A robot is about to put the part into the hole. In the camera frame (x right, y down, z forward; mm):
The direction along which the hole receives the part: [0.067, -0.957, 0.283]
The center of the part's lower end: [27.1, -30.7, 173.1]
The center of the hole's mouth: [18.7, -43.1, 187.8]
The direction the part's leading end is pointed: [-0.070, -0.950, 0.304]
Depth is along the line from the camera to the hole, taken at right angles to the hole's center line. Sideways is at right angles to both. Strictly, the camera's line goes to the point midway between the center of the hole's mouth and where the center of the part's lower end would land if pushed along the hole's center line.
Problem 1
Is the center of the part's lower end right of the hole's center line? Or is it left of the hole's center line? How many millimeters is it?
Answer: Right, 10 mm
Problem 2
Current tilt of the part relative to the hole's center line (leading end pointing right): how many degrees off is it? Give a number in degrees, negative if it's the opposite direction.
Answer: -8
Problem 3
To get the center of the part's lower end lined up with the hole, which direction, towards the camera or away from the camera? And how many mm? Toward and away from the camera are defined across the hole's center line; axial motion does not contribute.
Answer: Away, 10 mm
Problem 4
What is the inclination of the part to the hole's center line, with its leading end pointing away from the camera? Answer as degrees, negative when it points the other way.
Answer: 0
